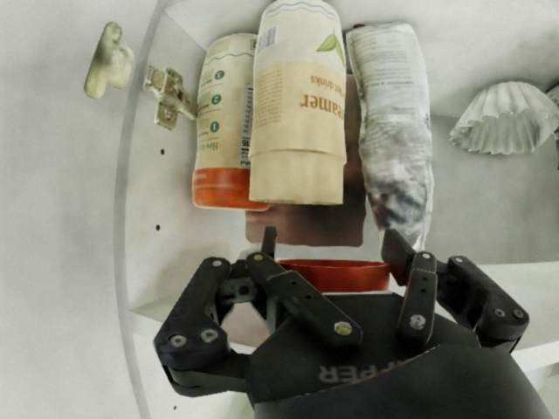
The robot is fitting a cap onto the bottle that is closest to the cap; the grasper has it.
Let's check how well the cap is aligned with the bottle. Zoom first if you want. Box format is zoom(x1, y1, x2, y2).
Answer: zoom(140, 99, 460, 419)
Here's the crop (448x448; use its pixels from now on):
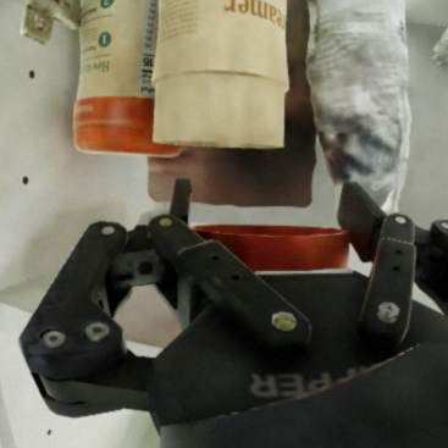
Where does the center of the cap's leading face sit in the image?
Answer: x=269, y=229
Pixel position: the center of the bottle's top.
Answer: x=218, y=145
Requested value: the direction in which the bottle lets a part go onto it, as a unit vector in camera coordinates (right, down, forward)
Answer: [0.04, -1.00, 0.01]
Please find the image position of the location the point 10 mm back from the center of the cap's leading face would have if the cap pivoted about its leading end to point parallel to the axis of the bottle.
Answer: x=267, y=250
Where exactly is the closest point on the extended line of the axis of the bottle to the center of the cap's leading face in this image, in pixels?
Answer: x=215, y=218
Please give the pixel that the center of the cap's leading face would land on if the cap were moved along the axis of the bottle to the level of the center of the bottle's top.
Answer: x=273, y=144
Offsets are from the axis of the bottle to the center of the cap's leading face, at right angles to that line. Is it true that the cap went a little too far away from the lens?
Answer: No
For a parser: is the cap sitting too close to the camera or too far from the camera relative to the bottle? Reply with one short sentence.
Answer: It is too close to the camera.
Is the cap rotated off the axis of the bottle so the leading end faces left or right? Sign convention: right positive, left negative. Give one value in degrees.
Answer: -1
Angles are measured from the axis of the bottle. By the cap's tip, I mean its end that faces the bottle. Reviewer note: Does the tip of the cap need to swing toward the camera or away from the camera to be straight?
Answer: The tip needs to swing 7° toward the camera.
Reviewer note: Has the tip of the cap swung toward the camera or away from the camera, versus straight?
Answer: The tip has swung 7° away from the camera.
